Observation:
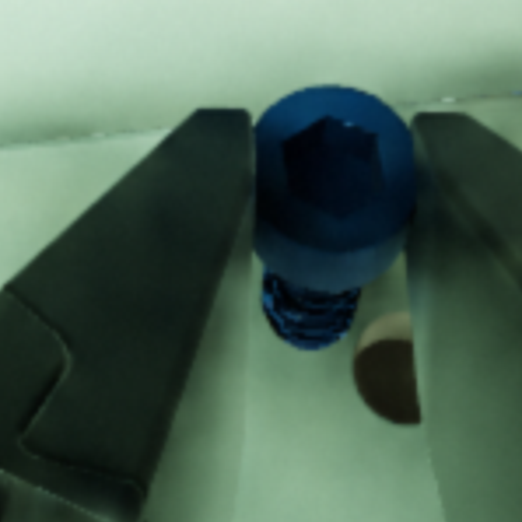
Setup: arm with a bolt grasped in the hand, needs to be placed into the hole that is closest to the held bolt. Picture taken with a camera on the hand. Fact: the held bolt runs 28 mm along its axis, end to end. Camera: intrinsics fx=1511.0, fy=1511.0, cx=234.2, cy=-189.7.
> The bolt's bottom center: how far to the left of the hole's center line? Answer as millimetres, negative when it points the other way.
8.4

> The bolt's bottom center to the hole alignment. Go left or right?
right

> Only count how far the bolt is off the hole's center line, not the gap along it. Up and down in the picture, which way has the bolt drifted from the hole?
Up

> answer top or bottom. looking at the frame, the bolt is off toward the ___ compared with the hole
top

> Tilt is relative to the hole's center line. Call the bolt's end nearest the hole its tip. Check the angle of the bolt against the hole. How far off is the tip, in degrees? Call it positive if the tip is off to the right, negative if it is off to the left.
-2.2°

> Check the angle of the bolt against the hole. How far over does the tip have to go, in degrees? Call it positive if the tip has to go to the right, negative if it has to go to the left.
+2.2°

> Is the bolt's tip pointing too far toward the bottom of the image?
Yes

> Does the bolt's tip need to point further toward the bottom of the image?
No
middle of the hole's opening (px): [406, 367]
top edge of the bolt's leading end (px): [307, 254]
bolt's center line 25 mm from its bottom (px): [329, 183]
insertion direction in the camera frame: [0.02, 0.47, 0.88]

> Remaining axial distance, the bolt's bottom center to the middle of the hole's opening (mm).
Hard to tell when looking along the axis: probably 0 to 15 mm. A look from the side would help.
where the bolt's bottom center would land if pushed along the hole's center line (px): [307, 310]
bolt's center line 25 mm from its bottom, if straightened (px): [318, 236]
